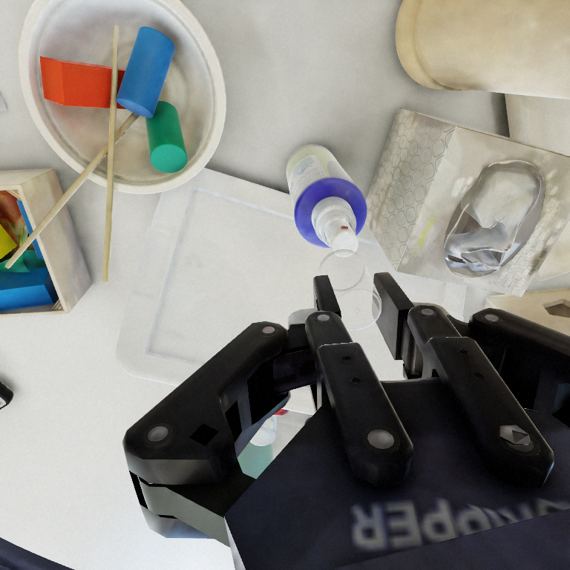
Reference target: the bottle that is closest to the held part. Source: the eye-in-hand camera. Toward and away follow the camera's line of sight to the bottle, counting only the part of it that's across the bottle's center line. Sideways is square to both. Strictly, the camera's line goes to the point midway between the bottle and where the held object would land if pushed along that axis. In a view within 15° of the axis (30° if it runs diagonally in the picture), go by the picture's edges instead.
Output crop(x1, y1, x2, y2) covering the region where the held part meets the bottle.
crop(280, 210, 410, 340)
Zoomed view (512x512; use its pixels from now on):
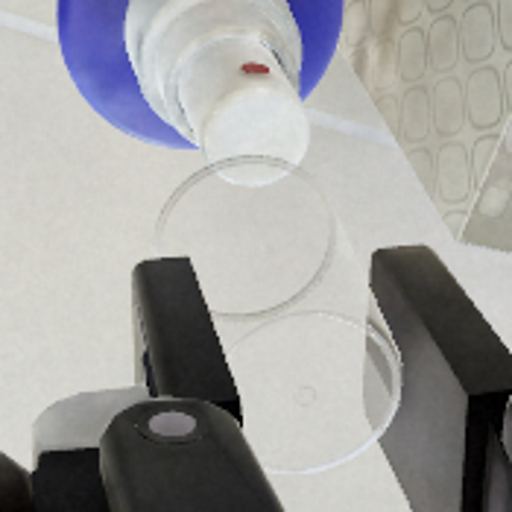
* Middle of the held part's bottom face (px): (244, 239)
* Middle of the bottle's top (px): (256, 138)
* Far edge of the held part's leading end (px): (275, 312)
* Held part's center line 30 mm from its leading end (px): (292, 362)
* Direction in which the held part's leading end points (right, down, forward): [-0.04, -0.47, 0.88]
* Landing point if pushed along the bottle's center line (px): (205, 135)
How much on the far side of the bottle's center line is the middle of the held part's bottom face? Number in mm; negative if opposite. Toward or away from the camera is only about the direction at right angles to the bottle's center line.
-3.5
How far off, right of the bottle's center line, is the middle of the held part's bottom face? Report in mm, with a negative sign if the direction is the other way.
-6.6
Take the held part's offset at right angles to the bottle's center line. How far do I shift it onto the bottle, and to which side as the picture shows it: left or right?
6.6 mm to the right
